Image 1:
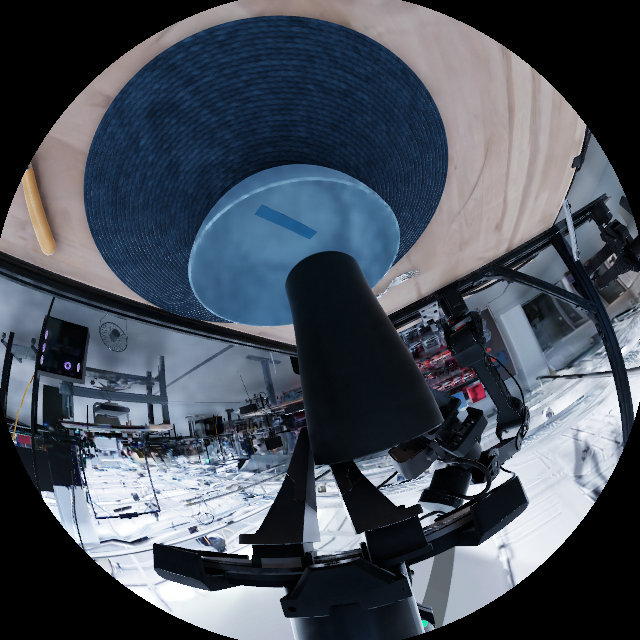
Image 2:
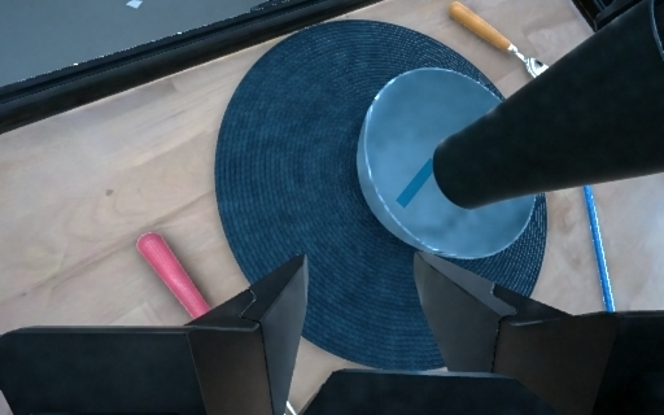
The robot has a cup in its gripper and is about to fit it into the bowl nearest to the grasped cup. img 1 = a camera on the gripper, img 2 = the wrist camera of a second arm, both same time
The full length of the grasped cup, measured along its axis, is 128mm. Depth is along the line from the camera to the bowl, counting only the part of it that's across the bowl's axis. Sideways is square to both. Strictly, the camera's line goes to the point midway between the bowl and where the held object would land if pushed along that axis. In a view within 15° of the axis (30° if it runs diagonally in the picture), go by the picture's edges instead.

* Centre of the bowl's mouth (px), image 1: (300, 275)
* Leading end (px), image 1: (322, 278)
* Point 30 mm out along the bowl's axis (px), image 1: (310, 308)
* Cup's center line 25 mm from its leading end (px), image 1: (331, 303)
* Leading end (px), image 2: (460, 173)
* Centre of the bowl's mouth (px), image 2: (457, 156)
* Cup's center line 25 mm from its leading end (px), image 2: (487, 162)
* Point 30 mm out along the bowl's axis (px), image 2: (485, 141)
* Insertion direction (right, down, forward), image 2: [-0.28, 0.22, 0.93]
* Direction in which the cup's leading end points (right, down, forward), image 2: [-0.40, 0.23, 0.89]
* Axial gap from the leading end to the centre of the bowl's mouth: 4.6 mm
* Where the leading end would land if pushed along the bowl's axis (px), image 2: (456, 175)
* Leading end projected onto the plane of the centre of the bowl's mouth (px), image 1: (321, 274)
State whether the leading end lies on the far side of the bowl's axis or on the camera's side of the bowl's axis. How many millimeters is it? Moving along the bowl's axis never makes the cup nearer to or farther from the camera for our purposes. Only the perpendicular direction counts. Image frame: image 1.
6.8 mm to the far side
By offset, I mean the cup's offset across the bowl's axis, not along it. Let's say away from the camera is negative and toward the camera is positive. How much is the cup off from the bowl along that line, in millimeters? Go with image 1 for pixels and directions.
-6.8 mm
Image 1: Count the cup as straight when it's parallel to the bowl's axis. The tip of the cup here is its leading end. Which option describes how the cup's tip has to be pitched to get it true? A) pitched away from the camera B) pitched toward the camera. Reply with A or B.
B
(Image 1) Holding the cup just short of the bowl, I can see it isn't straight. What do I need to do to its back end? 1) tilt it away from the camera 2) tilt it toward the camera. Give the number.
1
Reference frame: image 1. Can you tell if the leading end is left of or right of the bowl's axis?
Right
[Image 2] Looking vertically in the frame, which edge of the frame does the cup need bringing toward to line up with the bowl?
The top edge
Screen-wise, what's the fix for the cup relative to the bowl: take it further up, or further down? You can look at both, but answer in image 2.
Take it further up on the screen.
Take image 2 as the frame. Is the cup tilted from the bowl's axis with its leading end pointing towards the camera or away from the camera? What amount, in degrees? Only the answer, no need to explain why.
7 deg towards
